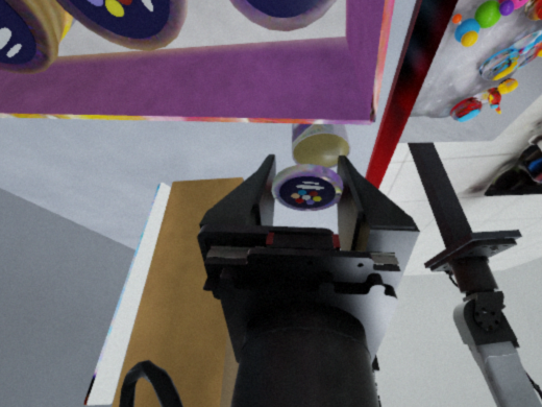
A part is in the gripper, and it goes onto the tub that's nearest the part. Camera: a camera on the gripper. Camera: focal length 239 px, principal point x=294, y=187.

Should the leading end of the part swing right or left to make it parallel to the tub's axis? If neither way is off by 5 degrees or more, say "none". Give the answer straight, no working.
none
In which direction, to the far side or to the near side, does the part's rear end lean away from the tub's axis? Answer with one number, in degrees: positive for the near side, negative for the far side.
4.6
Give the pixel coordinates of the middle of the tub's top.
x=321, y=153
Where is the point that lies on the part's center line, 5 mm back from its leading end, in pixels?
x=307, y=193
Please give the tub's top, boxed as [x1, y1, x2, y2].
[302, 140, 340, 165]
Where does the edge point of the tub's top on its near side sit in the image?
x=320, y=140
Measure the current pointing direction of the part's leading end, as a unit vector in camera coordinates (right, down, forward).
[0.05, -0.81, 0.58]
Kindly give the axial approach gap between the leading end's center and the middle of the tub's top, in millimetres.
28.8
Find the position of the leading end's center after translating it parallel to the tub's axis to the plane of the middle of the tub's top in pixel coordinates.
x=305, y=154
